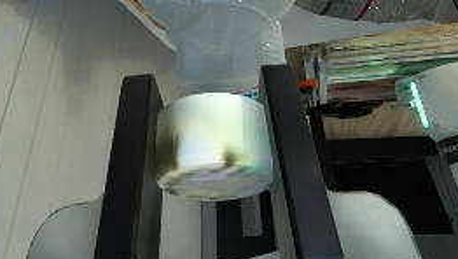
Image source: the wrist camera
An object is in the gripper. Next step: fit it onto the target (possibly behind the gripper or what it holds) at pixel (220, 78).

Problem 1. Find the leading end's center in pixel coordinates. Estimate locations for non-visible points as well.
(213,122)
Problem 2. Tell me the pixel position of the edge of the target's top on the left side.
(174,79)
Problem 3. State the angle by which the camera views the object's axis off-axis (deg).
64.0°
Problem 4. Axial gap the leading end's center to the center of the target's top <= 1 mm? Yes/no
No
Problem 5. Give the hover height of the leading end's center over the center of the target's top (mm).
11.7 mm
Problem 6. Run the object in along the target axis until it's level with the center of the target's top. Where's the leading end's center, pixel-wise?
(212,76)
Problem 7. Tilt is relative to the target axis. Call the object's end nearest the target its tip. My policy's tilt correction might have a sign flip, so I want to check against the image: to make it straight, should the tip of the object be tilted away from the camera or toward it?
The tip should be tilted toward the camera.
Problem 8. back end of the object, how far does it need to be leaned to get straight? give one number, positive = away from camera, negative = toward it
+11.8°
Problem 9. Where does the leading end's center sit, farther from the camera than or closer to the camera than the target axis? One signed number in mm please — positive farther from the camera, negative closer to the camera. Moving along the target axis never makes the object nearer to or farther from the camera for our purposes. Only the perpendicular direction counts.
-1.6
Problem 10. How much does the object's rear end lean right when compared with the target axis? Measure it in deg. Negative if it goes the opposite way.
+1.3
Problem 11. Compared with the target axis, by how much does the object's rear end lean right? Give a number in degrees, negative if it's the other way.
+1.3
